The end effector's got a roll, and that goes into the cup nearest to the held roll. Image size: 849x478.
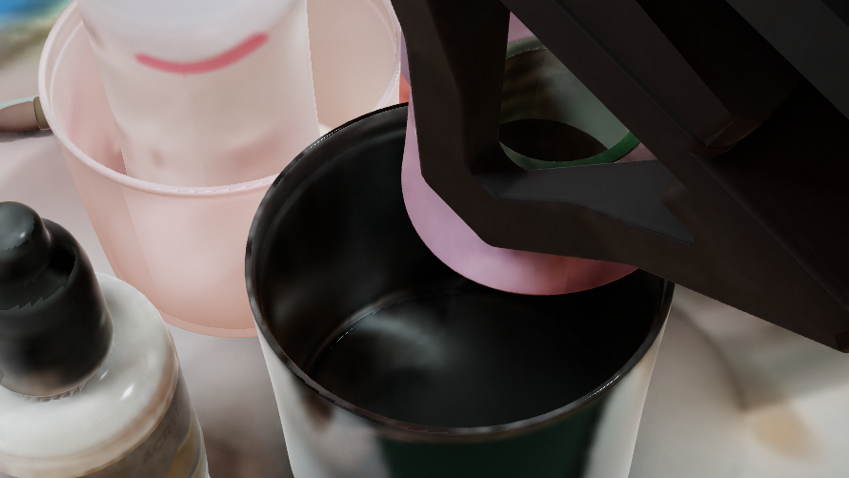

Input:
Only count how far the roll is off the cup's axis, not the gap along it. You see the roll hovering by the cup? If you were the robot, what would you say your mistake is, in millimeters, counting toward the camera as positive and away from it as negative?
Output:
-8 mm

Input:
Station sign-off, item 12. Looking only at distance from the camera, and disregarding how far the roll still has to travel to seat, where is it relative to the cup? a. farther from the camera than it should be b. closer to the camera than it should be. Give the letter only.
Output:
a

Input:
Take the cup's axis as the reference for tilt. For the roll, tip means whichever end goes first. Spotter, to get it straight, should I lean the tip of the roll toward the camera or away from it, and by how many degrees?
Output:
Toward the camera, 3°

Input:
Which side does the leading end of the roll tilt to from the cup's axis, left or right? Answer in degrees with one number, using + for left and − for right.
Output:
3

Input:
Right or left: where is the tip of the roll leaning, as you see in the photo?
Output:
left

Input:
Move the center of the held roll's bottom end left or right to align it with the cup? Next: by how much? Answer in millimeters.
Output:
Left, 12 mm

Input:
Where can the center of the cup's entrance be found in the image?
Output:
(455, 249)

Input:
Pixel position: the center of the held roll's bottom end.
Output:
(540, 181)

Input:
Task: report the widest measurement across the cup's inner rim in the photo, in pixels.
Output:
416 px

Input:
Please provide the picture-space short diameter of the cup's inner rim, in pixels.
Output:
324 px

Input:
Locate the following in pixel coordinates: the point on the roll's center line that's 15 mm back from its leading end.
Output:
(550, 116)

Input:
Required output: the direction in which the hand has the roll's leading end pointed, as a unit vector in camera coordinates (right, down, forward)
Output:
[0.07, 0.57, 0.82]

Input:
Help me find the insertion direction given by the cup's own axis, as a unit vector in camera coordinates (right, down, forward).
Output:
[0.12, 0.62, 0.78]

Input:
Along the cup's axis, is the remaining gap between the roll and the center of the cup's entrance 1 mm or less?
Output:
No

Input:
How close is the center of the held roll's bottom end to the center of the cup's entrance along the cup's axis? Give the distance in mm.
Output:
8 mm

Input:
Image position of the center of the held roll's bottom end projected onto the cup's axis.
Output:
(455, 218)

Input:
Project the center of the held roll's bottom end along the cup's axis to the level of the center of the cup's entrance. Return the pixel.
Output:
(538, 213)

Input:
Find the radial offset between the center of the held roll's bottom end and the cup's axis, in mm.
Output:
14 mm

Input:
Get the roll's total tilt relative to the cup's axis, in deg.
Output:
4 degrees
